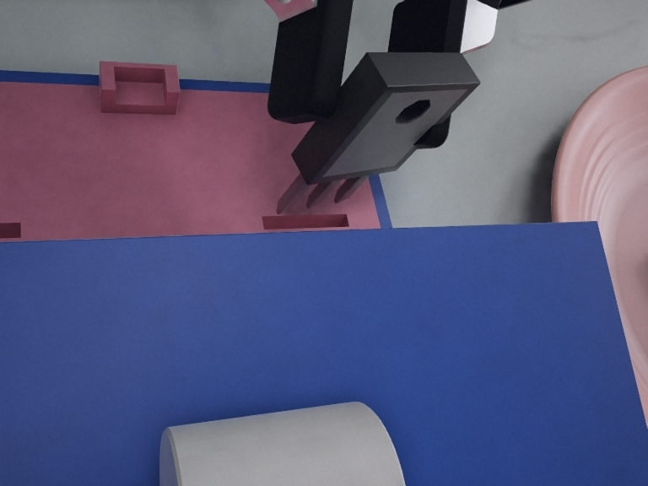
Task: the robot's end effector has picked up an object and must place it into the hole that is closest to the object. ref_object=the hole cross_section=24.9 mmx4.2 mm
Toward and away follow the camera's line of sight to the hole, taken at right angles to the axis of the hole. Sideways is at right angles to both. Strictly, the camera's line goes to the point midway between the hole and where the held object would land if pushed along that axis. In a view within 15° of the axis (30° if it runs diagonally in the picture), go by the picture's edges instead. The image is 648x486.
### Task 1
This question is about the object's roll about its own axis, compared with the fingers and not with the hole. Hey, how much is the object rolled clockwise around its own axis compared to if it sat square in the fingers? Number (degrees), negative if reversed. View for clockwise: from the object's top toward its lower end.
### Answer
-18
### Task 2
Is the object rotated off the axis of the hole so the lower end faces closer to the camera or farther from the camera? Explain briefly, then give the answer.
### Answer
If it were straight, the object would be seen about 34° from end-on
It's seen about 45° from end-on
Its top leans 45 - 34 = 11° farther from the camera, so its lower end points closer to the camera
Final answer: closer
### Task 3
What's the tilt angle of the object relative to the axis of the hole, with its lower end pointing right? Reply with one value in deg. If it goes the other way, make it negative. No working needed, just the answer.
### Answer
-7
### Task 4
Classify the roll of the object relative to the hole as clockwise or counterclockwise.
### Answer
counterclockwise
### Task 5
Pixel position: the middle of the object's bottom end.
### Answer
[308, 207]
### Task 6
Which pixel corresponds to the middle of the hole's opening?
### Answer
[306, 221]
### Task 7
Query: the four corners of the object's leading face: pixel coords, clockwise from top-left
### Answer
[274, 210], [336, 198], [339, 204], [277, 216]
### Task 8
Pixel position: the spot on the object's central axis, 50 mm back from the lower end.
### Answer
[416, 80]
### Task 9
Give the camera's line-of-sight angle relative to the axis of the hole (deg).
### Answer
33 deg
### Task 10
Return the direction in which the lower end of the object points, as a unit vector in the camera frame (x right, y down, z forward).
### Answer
[-0.48, 0.50, 0.72]
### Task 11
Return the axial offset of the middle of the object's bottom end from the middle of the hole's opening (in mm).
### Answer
5.4 mm
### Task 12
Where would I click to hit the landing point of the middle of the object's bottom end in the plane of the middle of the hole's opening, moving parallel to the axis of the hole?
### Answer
[302, 216]
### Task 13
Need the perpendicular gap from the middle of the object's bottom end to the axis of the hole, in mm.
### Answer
1.8 mm
